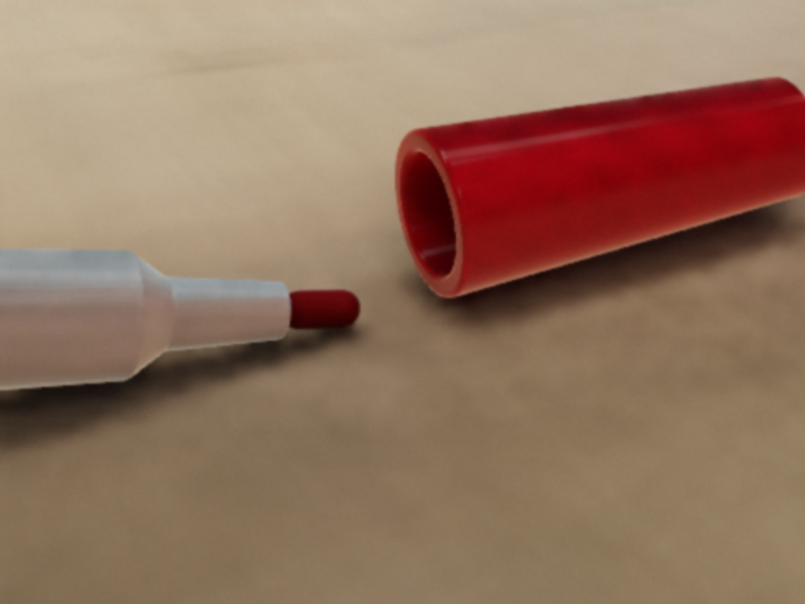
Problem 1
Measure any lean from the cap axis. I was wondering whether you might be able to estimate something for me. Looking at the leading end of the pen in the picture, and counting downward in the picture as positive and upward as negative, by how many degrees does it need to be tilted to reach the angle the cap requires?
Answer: -12.4°
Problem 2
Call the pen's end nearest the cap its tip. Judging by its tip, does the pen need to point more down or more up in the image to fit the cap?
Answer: up
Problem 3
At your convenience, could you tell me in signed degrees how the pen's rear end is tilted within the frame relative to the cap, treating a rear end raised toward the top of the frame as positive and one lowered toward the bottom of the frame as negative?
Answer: +12.4°
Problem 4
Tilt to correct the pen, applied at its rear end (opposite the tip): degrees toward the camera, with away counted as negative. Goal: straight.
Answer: -4.6°
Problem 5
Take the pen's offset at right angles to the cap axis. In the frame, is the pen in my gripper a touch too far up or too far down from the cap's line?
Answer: down
